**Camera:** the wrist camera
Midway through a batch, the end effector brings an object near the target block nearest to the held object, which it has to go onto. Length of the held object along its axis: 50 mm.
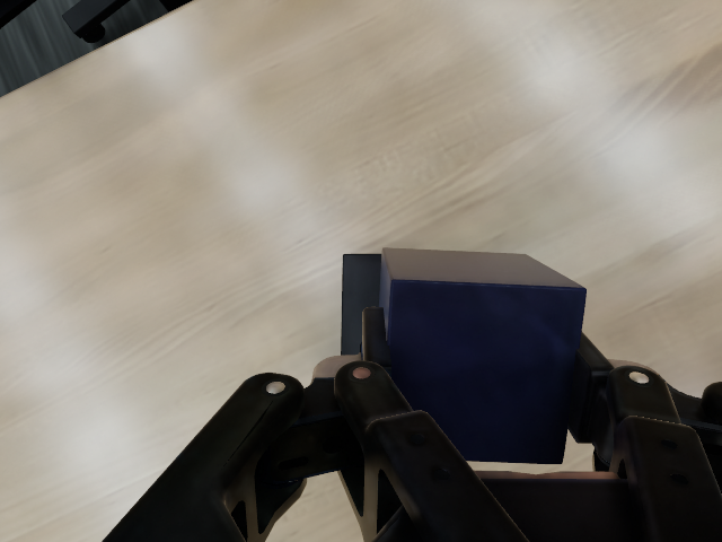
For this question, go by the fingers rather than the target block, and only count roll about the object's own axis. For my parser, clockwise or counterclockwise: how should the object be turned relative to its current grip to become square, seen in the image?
counterclockwise

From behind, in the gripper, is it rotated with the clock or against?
with

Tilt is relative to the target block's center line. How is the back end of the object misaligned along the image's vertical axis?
Tilted down

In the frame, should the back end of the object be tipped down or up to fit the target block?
up

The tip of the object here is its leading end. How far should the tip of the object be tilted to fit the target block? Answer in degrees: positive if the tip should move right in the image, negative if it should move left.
+5°

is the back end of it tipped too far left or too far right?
right

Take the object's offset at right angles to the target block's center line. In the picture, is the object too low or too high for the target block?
It's too high in the picture.

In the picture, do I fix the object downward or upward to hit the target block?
Fix it downward in the picture.
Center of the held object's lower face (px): (448,319)
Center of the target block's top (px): (423,336)
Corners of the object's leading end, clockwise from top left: (381,247), (526,253), (511,388), (374,382)
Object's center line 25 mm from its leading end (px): (462,344)
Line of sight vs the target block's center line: 2°
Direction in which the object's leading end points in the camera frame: [0.00, -0.21, 0.98]
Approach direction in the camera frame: [0.09, 0.09, 0.99]

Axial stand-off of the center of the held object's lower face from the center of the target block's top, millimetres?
Unclear from nearly end-on: roughly 9 to 31 mm. A look from the side would help.
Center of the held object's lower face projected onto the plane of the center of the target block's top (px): (444,319)
